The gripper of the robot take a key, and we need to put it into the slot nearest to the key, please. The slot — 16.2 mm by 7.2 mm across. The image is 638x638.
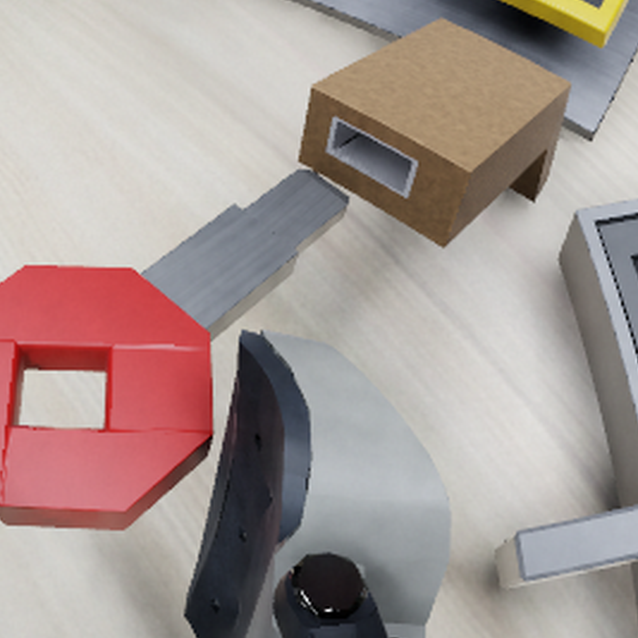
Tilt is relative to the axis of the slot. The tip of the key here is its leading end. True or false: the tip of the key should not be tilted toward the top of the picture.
True

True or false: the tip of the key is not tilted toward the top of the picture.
False

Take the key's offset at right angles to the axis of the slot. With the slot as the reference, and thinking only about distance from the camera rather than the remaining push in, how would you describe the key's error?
Further from the camera than the target

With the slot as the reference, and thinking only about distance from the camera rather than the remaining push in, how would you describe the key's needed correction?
Closer to the camera

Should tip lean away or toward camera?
away

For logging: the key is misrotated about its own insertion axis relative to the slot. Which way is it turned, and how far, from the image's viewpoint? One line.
clockwise 7 degrees

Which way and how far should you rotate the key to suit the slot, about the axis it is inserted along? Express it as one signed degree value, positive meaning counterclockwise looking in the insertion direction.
+7°
